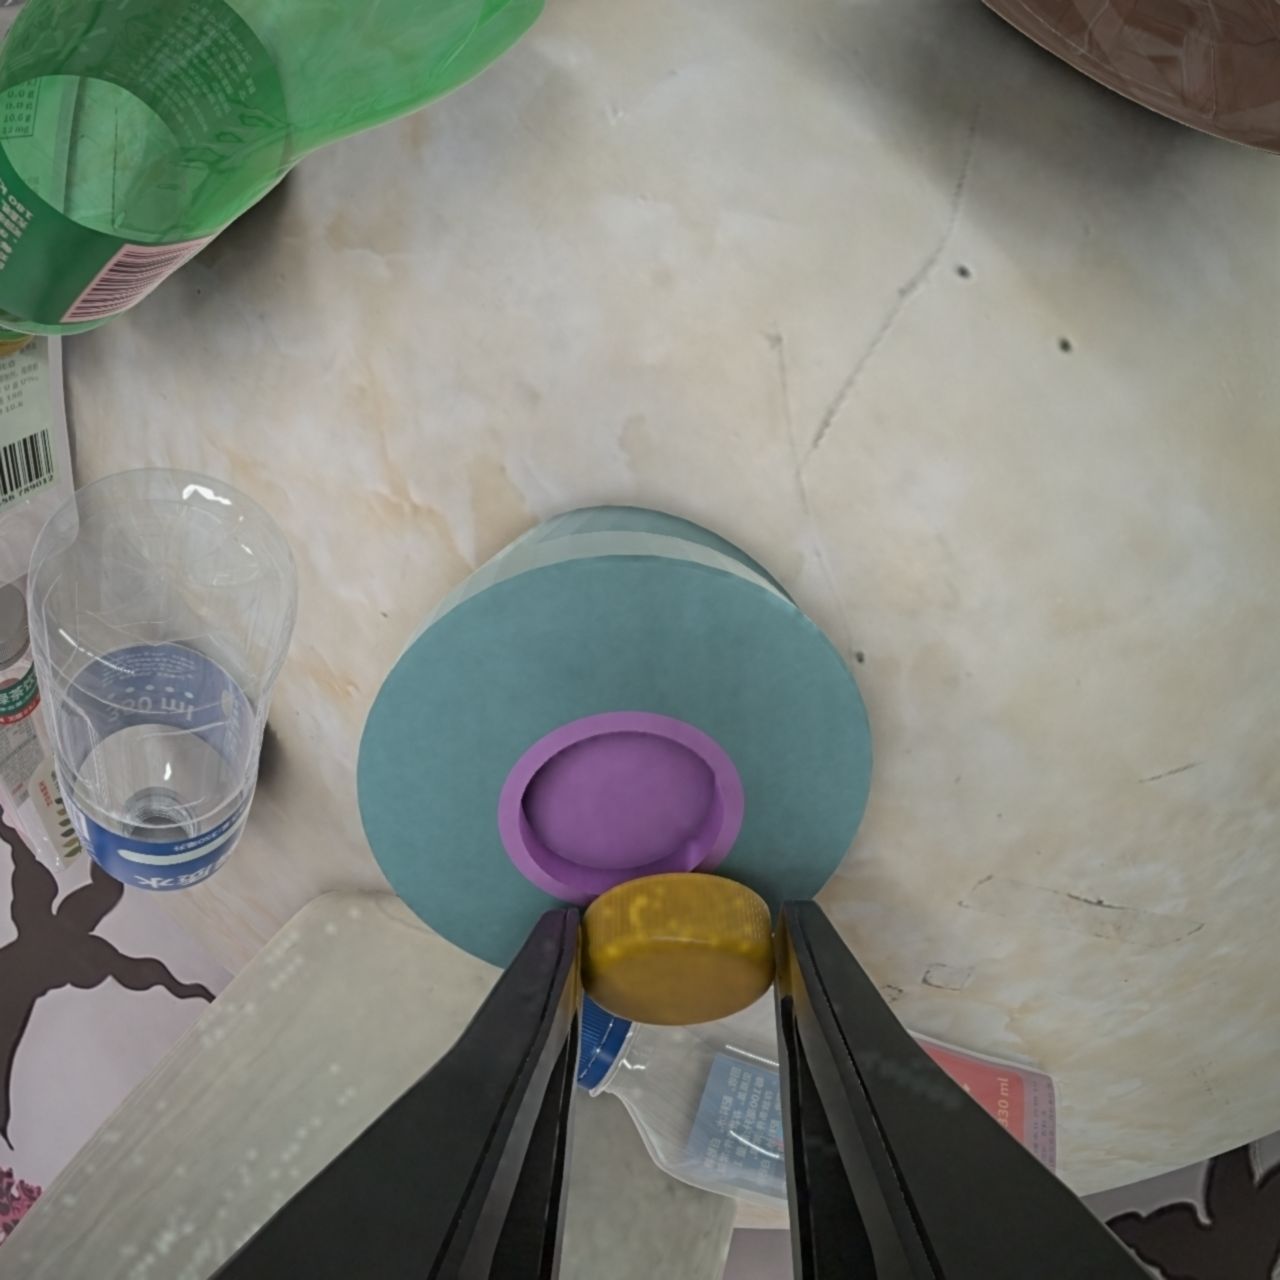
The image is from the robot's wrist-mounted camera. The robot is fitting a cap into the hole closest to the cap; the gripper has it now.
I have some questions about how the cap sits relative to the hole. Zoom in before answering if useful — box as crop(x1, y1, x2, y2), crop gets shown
crop(370, 610, 910, 1150)
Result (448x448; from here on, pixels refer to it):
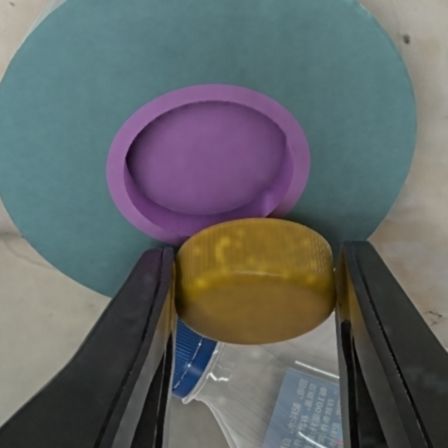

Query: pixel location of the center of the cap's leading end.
(254, 264)

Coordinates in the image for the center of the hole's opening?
(209, 175)

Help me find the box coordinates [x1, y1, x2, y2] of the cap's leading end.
[175, 217, 331, 302]

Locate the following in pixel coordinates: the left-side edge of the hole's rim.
(125, 189)

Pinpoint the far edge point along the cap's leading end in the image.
(261, 302)

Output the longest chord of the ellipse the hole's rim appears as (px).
171

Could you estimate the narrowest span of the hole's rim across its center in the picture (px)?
135

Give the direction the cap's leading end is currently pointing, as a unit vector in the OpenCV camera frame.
[0.00, -0.51, 0.86]

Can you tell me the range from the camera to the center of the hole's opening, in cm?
9.8 cm

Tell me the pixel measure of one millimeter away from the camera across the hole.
4.4

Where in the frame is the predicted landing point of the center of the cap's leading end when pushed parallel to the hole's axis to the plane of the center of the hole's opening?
(249, 242)

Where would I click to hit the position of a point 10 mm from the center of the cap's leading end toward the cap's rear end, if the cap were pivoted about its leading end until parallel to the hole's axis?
(263, 303)

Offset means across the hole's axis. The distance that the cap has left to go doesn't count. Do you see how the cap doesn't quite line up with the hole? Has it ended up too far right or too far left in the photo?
It's ended up too far right.

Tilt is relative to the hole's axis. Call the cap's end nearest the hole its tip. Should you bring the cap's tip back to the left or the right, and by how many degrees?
The left, 8°

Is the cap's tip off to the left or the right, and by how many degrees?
The right, 8°

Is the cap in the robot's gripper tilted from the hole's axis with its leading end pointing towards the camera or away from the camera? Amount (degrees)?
9° towards

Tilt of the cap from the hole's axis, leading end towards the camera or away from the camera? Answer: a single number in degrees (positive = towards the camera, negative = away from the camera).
9

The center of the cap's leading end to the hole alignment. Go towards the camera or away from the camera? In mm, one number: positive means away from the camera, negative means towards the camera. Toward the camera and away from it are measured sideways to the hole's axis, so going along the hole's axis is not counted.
-18.8

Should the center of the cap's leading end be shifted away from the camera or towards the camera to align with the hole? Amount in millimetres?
18.8 mm towards

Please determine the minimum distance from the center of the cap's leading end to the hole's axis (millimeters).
19.5
